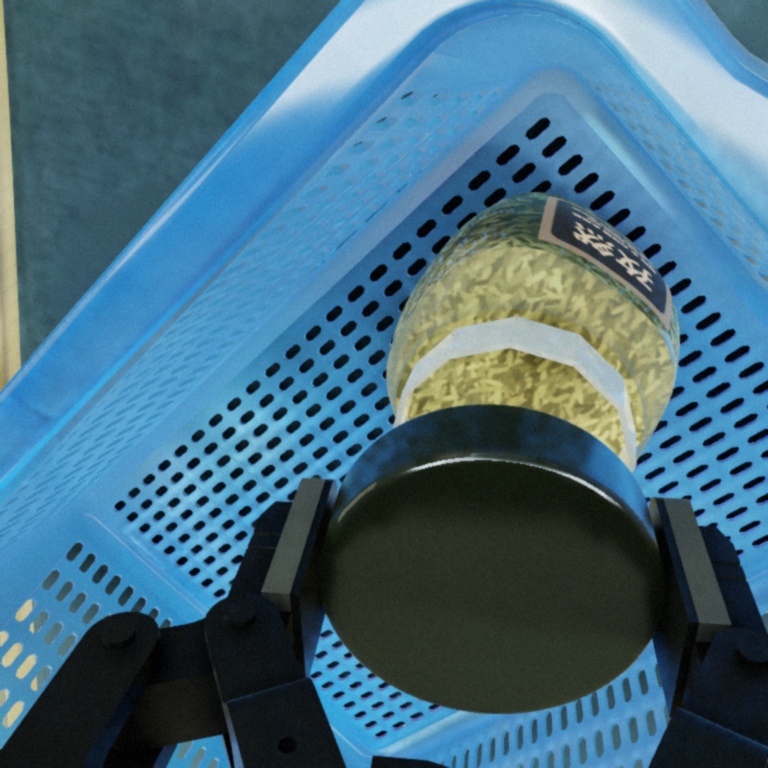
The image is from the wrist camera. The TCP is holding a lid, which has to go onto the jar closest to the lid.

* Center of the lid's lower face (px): (488, 537)
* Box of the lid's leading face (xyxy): [333, 402, 650, 651]
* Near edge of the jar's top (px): (531, 345)
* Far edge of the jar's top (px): (488, 546)
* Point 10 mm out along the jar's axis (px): (503, 477)
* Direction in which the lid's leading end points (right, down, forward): [0.12, -0.48, 0.87]
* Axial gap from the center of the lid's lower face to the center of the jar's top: 31 mm
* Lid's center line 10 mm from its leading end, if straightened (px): (481, 569)
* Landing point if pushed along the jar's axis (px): (506, 454)

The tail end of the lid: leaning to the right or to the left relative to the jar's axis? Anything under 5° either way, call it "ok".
Right

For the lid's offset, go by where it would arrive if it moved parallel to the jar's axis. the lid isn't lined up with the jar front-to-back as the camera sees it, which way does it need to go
forward, toward the camera

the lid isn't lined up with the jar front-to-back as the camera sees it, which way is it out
back, away from the camera
